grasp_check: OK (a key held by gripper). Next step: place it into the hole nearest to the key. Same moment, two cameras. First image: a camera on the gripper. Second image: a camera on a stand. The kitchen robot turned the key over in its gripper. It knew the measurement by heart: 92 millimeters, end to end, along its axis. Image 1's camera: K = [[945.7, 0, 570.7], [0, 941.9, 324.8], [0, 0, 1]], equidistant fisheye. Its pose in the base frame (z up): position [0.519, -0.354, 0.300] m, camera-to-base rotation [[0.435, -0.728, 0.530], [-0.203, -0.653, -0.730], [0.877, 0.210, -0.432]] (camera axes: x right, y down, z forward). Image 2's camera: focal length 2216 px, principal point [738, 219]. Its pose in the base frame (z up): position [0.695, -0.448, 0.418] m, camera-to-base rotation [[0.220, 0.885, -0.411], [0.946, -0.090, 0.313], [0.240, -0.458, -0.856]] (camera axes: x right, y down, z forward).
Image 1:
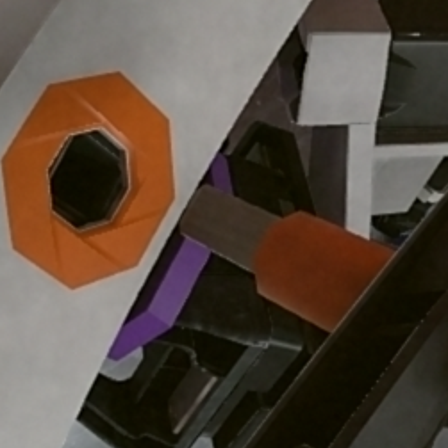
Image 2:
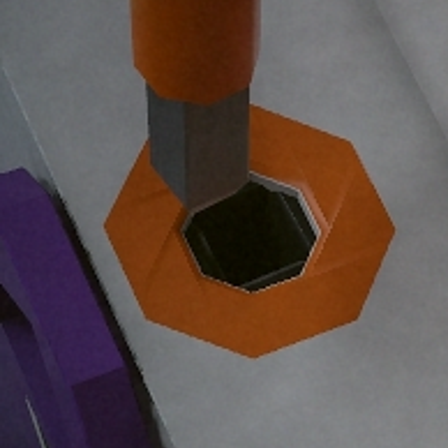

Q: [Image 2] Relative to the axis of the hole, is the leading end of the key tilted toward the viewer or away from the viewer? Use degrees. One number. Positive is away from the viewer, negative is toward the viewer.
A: -9
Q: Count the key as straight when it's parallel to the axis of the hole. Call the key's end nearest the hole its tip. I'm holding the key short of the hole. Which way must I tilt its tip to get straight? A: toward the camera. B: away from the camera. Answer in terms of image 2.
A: B
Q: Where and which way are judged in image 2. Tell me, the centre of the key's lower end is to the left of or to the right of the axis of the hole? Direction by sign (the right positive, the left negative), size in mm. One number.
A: -6.3
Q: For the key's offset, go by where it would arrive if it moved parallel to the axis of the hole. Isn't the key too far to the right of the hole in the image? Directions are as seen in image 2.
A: No
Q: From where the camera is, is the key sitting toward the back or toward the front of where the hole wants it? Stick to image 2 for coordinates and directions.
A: front
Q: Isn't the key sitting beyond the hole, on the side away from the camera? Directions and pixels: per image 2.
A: No
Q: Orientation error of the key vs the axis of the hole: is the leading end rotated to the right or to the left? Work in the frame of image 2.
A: Right
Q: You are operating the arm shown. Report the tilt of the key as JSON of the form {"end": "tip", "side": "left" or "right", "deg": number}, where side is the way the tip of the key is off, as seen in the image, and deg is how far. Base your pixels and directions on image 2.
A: {"end": "tip", "side": "right", "deg": 3}
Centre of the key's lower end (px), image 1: [200, 213]
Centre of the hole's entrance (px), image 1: [93, 180]
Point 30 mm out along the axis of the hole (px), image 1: [216, 204]
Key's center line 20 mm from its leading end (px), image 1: [281, 253]
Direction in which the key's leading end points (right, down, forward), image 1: [-0.80, -0.34, 0.50]
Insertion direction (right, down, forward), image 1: [-0.88, -0.21, 0.43]
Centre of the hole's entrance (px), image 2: [251, 227]
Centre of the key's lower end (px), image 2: [200, 187]
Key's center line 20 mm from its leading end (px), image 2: [197, 72]
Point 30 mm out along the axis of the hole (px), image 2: [266, 103]
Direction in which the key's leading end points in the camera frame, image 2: [-0.18, 0.60, 0.78]
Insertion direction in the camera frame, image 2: [-0.24, 0.46, 0.86]
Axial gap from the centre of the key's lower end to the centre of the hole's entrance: 18.2 mm
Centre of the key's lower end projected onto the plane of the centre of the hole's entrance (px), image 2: [195, 259]
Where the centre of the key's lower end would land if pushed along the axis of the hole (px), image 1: [129, 198]
